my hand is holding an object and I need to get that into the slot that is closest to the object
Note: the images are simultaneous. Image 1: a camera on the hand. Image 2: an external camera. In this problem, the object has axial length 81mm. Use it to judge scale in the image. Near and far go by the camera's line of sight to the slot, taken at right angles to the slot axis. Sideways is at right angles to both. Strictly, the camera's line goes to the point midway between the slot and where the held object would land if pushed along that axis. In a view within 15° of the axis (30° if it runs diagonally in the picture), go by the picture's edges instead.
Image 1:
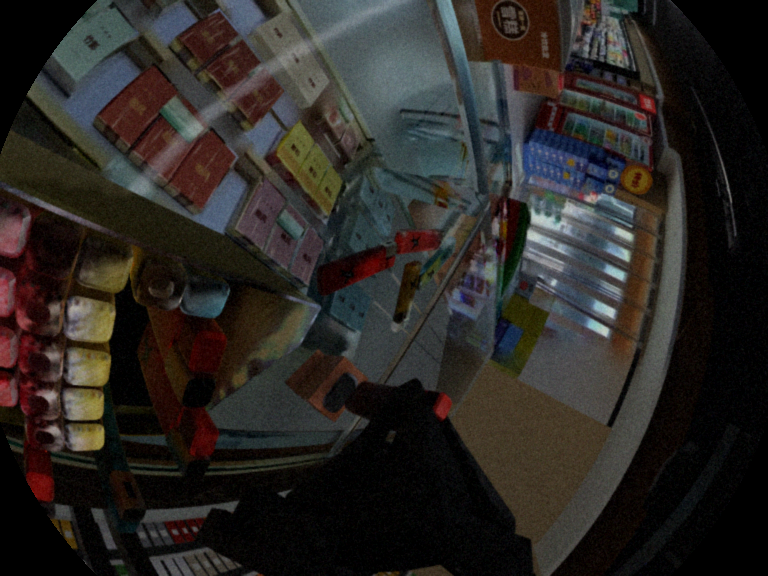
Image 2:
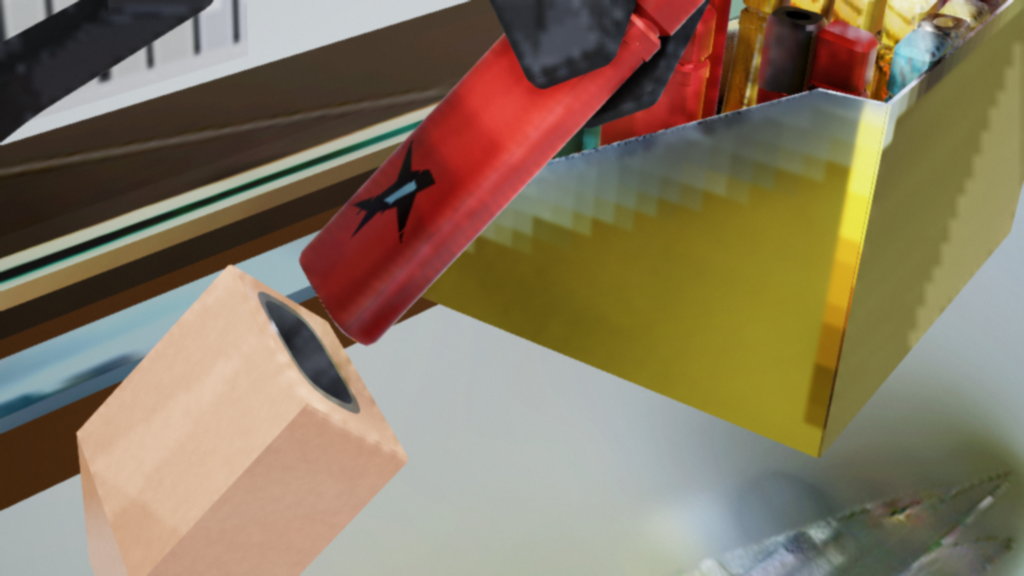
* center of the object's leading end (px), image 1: [356, 396]
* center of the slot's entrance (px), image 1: [340, 392]
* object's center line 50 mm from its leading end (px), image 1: [398, 408]
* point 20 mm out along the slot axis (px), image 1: [352, 396]
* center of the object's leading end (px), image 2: [330, 303]
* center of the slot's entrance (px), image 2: [308, 351]
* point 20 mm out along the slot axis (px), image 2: [386, 266]
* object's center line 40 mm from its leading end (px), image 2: [497, 126]
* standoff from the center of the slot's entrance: 10.5 mm
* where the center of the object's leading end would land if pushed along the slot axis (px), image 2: [289, 349]
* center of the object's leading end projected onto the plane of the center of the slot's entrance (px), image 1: [350, 394]
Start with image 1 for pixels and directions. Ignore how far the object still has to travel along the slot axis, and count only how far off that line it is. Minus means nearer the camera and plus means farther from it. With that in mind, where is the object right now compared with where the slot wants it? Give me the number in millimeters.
+7.4 mm
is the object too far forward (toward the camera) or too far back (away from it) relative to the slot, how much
too far back, 7.4 mm
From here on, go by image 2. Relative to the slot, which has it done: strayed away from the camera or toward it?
toward
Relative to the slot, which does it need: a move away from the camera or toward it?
away
